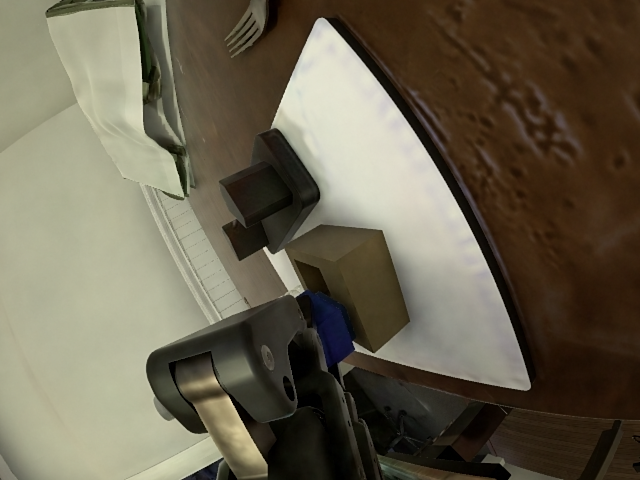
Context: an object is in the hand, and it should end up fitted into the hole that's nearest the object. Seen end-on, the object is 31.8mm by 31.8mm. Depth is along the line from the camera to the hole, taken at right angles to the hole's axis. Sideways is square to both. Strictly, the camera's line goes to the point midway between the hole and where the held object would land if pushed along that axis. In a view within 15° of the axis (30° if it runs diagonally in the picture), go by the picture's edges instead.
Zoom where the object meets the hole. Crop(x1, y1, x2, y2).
crop(250, 220, 430, 400)
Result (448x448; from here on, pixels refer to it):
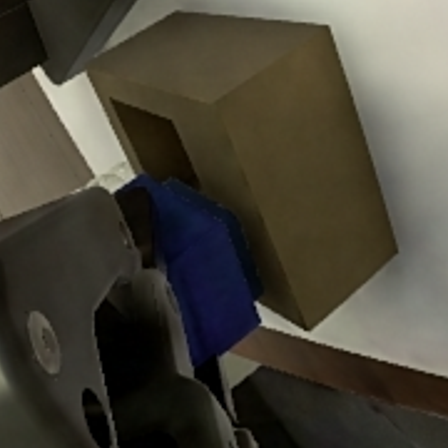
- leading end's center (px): (217,235)
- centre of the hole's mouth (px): (163,164)
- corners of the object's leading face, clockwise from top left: (167,173), (237,214), (268,298), (201,253)
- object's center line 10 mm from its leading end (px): (184,261)
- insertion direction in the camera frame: [0.78, -0.47, 0.40]
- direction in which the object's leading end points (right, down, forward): [0.78, -0.48, 0.41]
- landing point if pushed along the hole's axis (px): (222,232)
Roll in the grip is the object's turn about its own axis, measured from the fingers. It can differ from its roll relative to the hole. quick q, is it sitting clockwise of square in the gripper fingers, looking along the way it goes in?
yes
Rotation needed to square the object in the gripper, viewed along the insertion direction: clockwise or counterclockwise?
Counterclockwise
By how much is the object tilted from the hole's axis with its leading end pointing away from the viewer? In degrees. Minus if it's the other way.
1
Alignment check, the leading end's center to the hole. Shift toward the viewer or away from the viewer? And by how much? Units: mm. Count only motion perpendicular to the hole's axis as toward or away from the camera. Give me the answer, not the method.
away, 6 mm
